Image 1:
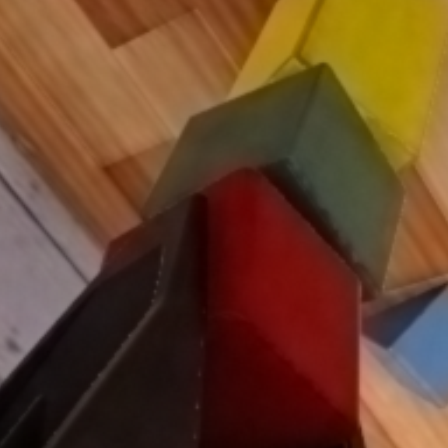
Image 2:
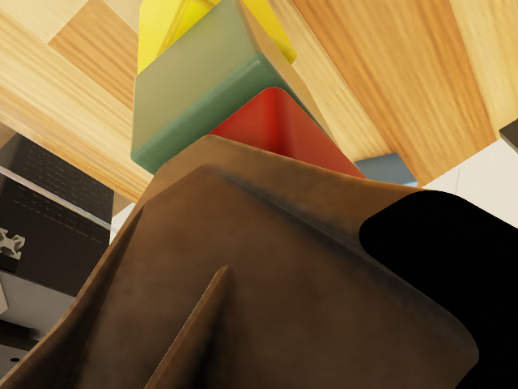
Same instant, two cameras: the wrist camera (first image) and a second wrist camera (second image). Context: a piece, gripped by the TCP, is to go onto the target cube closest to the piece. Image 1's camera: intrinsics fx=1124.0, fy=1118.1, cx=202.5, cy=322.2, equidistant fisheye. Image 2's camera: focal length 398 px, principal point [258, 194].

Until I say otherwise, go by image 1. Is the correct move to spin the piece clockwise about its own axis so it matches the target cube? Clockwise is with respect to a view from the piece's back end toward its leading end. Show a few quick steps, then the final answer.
Across its leading end, its midline runs from [160, 302] to [311, 224]
Matched to the target cube, that would run from [155, 297] to [316, 229]
So it's rolled about 5° counterclockwise
Final answer: yes
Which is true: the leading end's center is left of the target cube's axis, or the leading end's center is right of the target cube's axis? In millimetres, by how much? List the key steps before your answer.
Leading end at [233, 264], target cube at [258, 257]
Gap along the axis ≈ 5.0 mm
Pushed straight on, it lands at [241, 244]
Its miss has a component of 20.9 px left
Scale that way ≈ 6.46 px/mm
Offset = 20.9 / 6.46 = 3.2 mm
Final answer: left, 3.2 mm
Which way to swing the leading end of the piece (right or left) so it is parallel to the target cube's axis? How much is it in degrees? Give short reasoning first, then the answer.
Leading end at [233, 264]
20 mm back along its center line: [221, 362]
If it were straight, that would be at [195, 356]
The difference has a component of 25.9 px right
At about 7.19 px/mm, that's 25.9 / 7.19 = 3.6 mm
Its back end leans asin(3.6 / 20) = 10° that way, so its leading end points left
Final answer: right, 10 deg
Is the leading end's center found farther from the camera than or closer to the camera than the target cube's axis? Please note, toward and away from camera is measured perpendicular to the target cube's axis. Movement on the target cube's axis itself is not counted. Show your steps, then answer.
Image 1: leading end at [233, 264], target cube at [258, 257]
Image 2: leading end at [265, 184], target cube at [244, 160]
Let g be the gap along the axis, d the offset away from image 1's camera, and s the offset to the right in image 1
s ≈ -3.2 mm
In image 1 it looks 2.4 mm out along the axis: 0.68 g + 0.73 d + 0.01 s = 2.4
In image 2 it looks 5.1 mm out along the axis: 0.65 g - 0.7 d - 0.28 s = 5.1
Solving: g = 5.0 mm, d = -1.3 mm
Final answer: closer
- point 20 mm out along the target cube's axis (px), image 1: [224, 346]
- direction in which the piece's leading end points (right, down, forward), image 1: [0.10, -0.72, 0.69]
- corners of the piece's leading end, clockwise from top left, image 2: [148, 179], [275, 77], [378, 189], [258, 255]
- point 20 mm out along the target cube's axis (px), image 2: [266, 245]
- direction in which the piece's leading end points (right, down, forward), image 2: [-0.01, -0.69, 0.72]
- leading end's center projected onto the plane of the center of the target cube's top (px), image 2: [259, 166]
